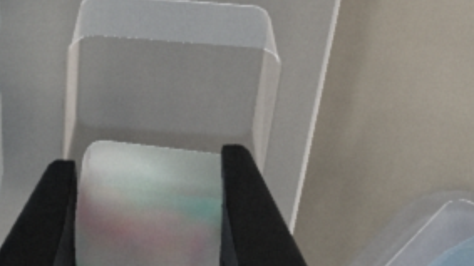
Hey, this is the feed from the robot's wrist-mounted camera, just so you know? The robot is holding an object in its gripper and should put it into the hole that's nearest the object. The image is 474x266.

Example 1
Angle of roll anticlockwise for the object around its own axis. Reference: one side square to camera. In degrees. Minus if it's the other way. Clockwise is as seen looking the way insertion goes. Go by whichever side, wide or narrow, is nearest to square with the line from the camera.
-8
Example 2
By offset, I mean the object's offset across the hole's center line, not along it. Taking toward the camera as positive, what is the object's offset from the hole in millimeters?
-4 mm
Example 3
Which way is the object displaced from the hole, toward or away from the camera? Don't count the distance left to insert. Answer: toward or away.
away
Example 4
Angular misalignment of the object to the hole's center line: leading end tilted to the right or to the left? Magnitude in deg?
0°
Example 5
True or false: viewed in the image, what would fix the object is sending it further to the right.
True
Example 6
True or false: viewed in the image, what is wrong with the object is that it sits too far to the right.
False
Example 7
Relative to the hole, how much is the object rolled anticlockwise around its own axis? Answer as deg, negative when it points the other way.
-4
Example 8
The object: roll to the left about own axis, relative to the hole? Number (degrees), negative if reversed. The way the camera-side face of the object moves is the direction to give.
-4
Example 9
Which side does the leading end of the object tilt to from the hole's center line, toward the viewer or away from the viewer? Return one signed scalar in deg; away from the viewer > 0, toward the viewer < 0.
0
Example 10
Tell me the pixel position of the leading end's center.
(155, 191)
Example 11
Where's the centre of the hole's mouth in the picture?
(168, 120)
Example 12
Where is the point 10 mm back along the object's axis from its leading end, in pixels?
(154, 245)
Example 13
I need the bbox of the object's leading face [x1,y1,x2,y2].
[72, 131, 242, 247]
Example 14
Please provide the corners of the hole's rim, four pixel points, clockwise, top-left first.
(68, 35), (285, 52), (258, 198), (60, 183)
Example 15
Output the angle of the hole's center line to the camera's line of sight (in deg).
40
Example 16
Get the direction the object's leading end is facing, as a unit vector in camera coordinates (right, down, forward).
[0.01, -0.61, 0.79]
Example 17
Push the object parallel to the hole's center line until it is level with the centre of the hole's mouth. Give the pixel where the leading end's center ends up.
(156, 140)
